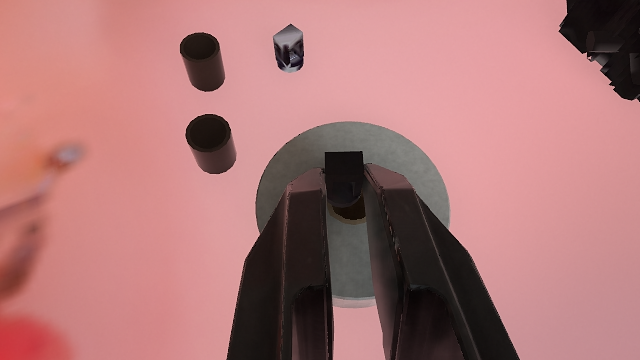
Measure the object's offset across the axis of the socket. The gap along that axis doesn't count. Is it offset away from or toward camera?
Toward
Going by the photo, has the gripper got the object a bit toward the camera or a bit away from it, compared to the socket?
A bit toward the camera, 1.8 mm.
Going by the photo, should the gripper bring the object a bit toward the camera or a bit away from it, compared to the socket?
A bit away from the camera, 1.8 mm.
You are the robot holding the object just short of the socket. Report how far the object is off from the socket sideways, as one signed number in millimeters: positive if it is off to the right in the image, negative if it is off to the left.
-3.8 mm
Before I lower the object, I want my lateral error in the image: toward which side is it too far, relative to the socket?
The left.
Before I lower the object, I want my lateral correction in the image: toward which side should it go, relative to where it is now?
The right.
